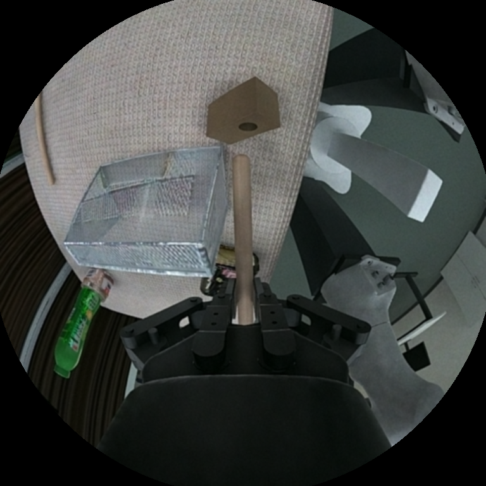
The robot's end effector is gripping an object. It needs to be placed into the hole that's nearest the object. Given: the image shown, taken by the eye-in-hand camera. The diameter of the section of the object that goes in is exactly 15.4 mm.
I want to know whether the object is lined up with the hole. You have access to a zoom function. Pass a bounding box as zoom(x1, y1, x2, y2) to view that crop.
zoom(150, 70, 290, 210)
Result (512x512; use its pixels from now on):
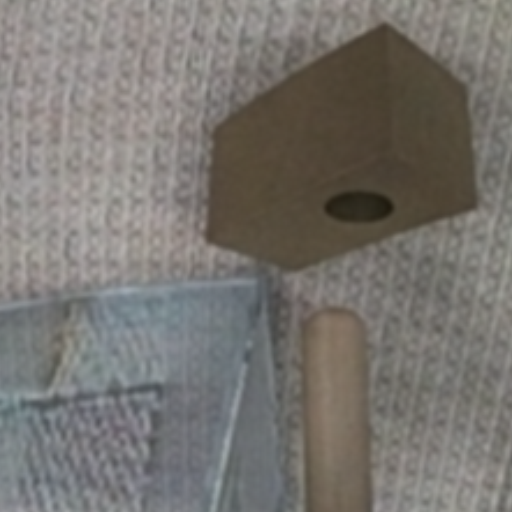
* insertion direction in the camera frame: [0.00, -0.99, -0.15]
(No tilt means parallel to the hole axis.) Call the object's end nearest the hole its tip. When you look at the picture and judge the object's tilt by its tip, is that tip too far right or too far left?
The tip is too far left.
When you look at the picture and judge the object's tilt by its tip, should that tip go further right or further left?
The tip should go further right.
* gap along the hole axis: 26 mm
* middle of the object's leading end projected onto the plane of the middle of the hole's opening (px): (332, 216)
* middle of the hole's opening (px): (359, 207)
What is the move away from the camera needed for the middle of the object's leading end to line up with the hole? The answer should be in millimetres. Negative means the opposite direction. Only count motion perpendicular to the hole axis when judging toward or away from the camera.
-4
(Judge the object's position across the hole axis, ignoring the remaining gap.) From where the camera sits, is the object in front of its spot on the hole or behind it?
behind
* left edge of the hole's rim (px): (324, 208)
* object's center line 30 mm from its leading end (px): (336, 435)
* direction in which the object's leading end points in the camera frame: [-0.03, -0.99, -0.14]
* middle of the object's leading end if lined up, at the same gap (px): (360, 305)
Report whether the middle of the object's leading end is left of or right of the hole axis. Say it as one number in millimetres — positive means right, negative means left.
-6
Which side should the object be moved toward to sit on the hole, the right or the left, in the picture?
right
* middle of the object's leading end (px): (332, 312)
